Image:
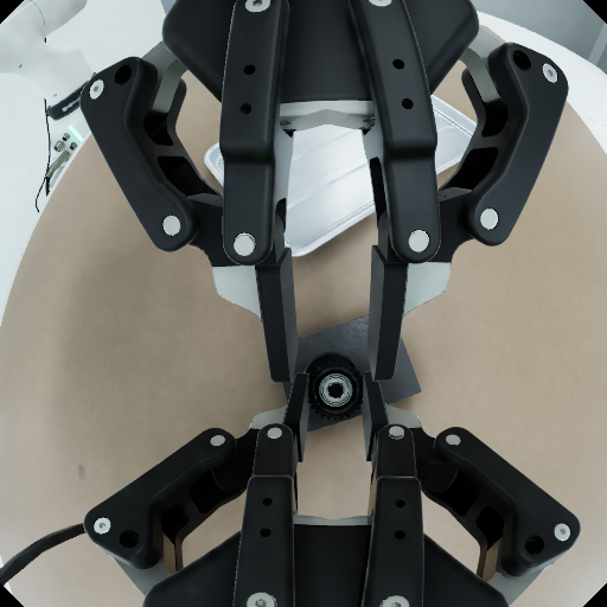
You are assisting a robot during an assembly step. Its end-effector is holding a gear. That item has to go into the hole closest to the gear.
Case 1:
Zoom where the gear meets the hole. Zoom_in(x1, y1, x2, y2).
zoom_in(260, 330, 400, 470)
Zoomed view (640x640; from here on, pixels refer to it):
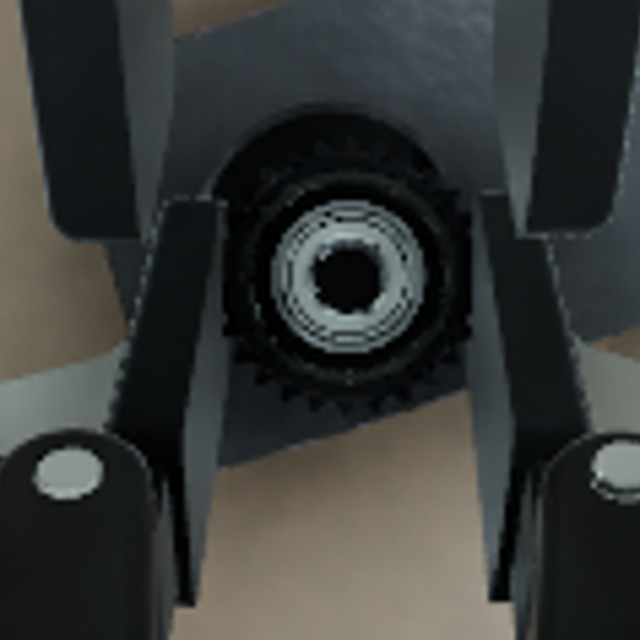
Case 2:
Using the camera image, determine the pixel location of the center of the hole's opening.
[330, 233]
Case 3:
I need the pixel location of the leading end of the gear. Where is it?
[348, 280]
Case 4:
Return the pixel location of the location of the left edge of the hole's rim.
[195, 235]
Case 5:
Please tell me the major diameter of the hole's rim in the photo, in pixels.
271 px
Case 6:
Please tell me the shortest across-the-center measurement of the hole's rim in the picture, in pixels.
264 px
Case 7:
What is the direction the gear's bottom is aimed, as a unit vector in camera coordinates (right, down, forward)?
[0.11, 0.33, 0.94]
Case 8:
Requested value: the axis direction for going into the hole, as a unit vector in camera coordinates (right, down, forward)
[0.09, 0.33, 0.94]
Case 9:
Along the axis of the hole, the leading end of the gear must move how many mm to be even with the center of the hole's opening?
Unclear when looking along the axis: roughly 0 to 5 mm. A side view would help.
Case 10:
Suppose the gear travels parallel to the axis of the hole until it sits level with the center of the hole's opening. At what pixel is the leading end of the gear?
[348, 280]
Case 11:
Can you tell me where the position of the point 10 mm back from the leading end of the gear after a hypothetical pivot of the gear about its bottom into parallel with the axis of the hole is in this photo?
[349, 277]
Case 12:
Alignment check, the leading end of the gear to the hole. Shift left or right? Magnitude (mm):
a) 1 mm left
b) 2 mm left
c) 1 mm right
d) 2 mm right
b
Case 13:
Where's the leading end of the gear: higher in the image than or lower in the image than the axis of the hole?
Lower
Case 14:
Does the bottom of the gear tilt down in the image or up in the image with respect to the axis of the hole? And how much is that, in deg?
0°
